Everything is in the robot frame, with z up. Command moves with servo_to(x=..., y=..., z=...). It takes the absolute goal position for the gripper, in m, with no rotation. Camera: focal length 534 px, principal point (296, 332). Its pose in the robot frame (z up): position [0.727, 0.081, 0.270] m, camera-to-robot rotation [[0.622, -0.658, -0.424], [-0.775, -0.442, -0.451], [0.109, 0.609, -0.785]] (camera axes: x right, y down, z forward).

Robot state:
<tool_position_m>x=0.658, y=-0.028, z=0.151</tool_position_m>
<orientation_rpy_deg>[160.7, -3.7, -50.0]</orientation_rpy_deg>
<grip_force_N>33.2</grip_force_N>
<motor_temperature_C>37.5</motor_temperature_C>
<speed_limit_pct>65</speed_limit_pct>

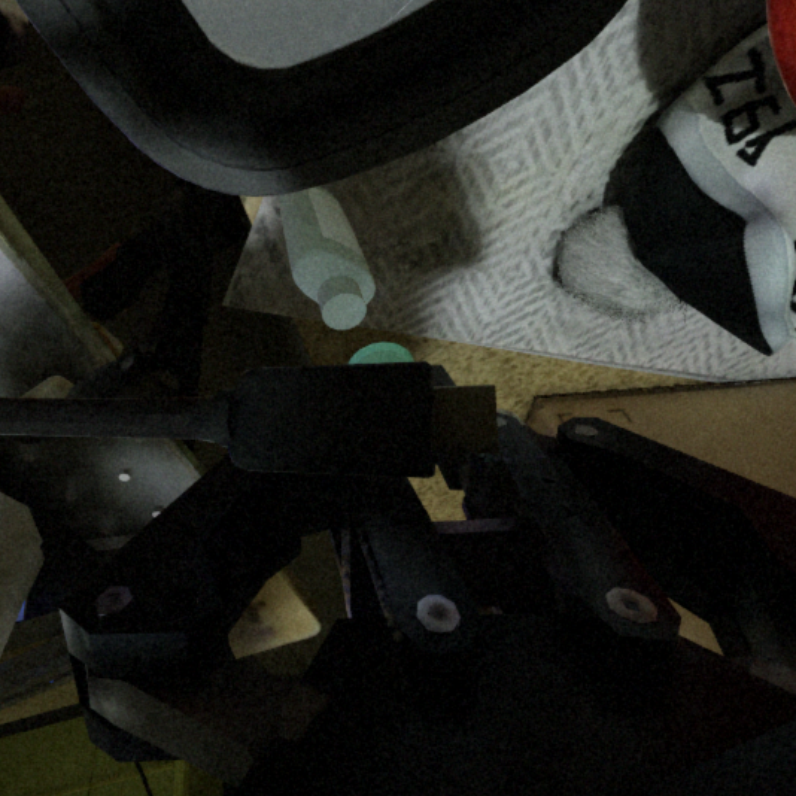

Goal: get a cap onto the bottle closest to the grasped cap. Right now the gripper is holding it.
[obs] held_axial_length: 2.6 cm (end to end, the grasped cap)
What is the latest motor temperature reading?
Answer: 37.5 C
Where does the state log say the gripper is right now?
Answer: x=0.658, y=-0.028, z=0.151
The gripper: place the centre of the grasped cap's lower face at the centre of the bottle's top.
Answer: servo_to(x=0.652, y=-0.026, z=0.114)
